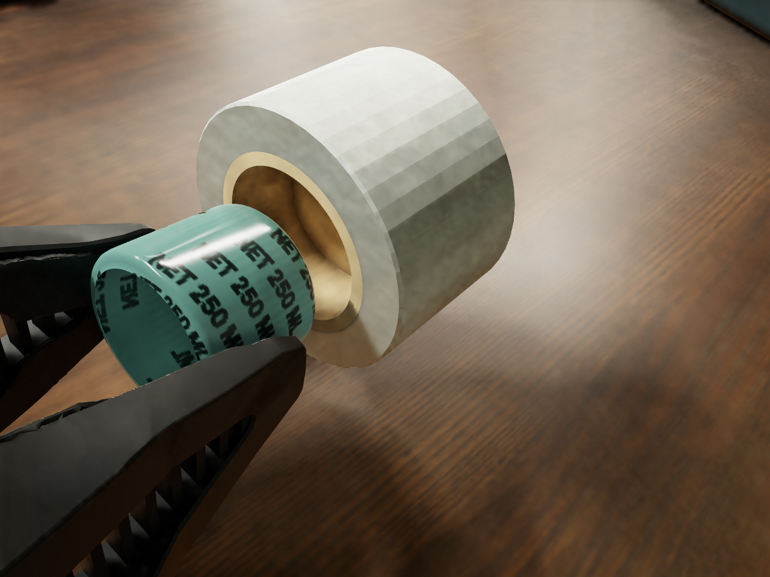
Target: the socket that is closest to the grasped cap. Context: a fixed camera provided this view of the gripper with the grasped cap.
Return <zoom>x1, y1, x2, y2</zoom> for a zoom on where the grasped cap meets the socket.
<zoom>100, 100, 430, 430</zoom>
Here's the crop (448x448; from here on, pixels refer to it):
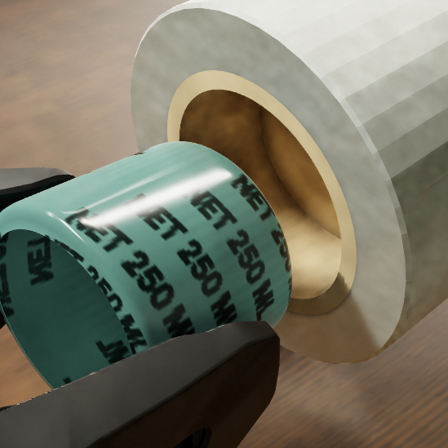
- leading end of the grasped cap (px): (219, 236)
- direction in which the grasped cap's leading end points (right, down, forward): [0.58, -0.43, 0.69]
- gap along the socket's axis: 6.5 mm
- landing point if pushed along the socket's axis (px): (251, 216)
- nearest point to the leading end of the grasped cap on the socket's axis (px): (223, 218)
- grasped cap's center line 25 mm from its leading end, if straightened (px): (77, 323)
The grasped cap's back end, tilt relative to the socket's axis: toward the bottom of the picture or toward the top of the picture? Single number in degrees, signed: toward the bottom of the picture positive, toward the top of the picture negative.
-1
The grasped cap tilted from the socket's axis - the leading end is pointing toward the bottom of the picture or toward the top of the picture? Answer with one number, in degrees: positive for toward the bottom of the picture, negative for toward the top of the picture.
1
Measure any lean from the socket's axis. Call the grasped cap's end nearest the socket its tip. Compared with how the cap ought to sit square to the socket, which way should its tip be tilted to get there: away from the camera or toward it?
Toward it
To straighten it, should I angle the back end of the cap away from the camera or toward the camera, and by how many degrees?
Away from the camera, 7 degrees
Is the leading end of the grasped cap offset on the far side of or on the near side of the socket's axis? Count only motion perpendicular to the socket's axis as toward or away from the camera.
far side
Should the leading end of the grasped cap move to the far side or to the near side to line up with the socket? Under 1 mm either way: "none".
near side
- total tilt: 7°
